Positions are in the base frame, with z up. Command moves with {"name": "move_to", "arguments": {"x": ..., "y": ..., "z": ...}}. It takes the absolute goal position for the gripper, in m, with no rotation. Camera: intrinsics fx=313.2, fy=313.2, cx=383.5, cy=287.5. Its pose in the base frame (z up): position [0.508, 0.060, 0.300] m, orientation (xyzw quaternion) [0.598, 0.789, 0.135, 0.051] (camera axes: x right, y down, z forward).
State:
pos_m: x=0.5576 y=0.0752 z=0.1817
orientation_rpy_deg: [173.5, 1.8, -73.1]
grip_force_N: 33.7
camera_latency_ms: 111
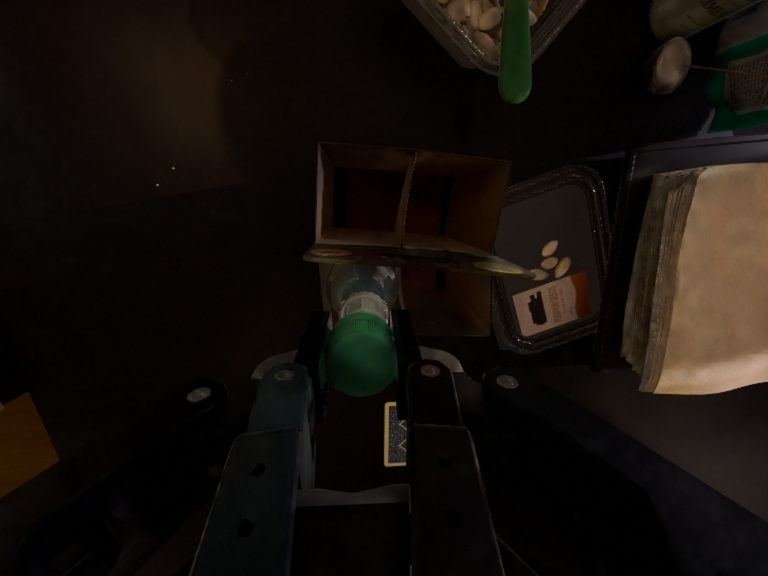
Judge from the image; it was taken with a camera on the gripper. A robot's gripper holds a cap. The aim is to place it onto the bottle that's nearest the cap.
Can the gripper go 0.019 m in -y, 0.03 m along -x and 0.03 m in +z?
{"name": "move_to", "arguments": {"x": 0.5276, "y": 0.0562, "z": 0.2117}}
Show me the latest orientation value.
[173.5, 1.8, -73.1]
